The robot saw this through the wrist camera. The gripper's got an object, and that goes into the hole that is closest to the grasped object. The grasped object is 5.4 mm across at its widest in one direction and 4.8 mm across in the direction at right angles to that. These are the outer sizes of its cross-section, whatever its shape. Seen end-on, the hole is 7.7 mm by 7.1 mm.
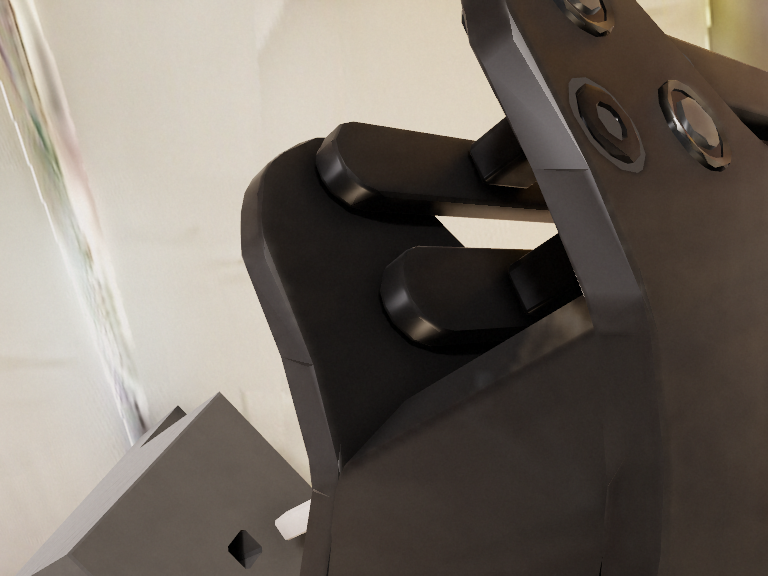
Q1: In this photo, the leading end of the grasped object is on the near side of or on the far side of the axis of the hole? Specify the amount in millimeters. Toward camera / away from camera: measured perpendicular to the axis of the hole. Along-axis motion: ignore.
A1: Far side, 2 mm
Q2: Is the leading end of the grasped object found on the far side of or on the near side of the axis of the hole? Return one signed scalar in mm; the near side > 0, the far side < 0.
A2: -2
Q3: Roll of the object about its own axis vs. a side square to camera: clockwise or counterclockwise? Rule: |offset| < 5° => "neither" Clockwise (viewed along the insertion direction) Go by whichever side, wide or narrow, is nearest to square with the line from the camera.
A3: Counterclockwise
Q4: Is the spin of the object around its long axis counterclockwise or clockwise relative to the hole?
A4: Clockwise
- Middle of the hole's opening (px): (245, 549)
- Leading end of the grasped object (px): (287, 526)
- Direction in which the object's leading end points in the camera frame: [-0.56, 0.43, 0.71]
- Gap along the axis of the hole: 18 mm
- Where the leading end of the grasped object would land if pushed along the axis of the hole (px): (249, 542)
